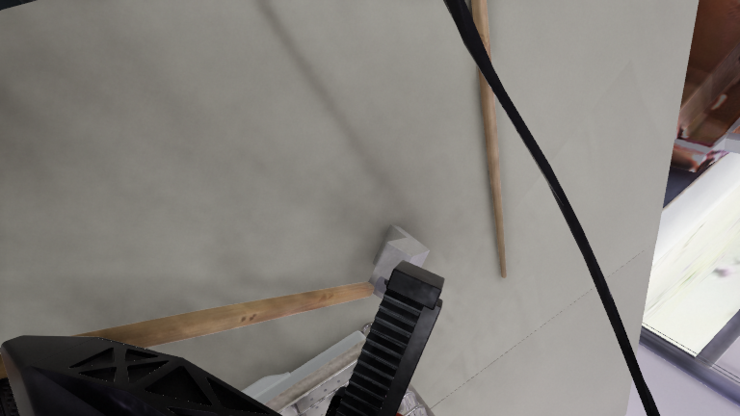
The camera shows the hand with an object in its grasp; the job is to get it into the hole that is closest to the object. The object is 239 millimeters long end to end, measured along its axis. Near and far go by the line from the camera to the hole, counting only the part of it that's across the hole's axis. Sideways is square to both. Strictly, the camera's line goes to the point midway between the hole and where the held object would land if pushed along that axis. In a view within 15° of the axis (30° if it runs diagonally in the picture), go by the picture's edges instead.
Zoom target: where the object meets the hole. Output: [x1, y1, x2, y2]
[310, 250, 410, 350]
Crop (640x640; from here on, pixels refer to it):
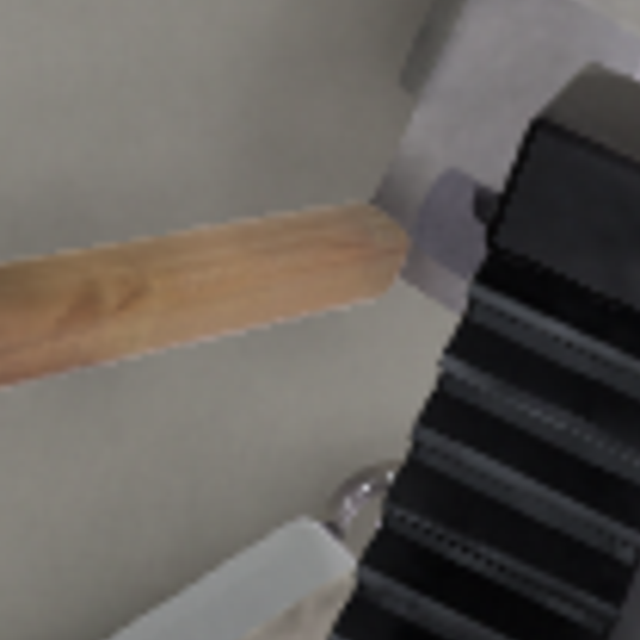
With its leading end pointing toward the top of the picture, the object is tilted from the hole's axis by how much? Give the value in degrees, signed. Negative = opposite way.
-7
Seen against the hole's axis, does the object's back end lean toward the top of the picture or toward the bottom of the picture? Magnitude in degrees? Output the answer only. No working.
Up, 7°
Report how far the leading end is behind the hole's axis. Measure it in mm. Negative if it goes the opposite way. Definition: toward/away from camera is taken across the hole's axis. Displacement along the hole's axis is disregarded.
8.2
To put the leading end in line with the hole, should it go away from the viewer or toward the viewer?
Toward
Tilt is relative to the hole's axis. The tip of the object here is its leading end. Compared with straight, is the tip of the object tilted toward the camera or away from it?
The tip is tilted 7° toward the camera.
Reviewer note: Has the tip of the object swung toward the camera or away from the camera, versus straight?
The tip has swung 7° toward the camera.
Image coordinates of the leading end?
[378, 247]
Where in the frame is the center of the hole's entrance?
[463, 225]
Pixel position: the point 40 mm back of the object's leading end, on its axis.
[90, 306]
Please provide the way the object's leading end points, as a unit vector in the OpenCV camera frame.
[0.55, 0.06, 0.83]
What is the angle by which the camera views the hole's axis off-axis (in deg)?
25°
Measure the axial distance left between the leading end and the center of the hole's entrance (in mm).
1.1 mm
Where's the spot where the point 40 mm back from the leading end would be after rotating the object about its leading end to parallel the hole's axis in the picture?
[158, 349]
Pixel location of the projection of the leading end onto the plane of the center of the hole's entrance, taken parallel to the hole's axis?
[382, 245]
